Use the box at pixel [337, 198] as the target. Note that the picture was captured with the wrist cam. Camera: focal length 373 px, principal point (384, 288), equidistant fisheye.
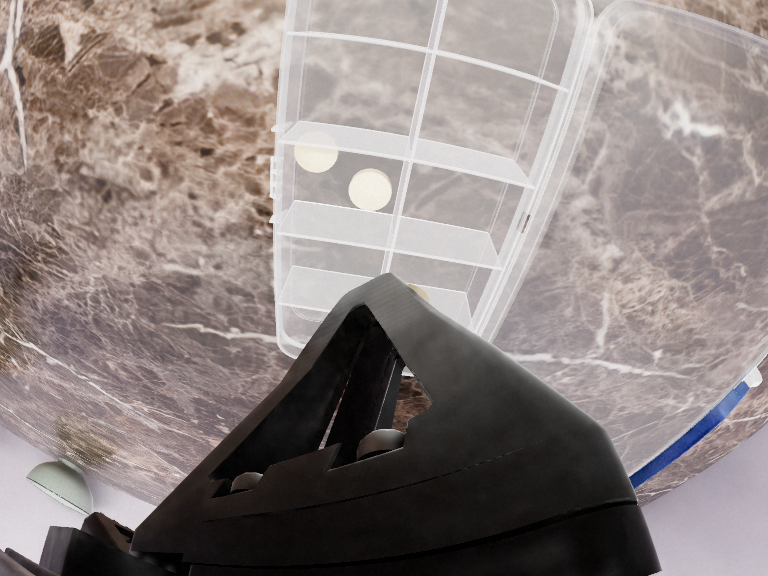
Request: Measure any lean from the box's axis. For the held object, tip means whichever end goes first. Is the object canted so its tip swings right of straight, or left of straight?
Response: Right

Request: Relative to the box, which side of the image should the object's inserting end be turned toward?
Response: Left

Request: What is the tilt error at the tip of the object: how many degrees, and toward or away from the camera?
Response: 7° toward the camera

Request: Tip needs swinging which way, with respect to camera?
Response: Away from the camera.

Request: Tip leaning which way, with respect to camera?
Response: Toward the camera.

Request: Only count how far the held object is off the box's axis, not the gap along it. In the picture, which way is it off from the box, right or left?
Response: right

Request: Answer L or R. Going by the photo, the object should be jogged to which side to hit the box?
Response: L

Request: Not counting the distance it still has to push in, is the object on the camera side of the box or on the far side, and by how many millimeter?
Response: On the far side, 23.8 mm.

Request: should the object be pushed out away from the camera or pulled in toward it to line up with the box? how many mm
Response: pulled in toward the camera, 23.8 mm
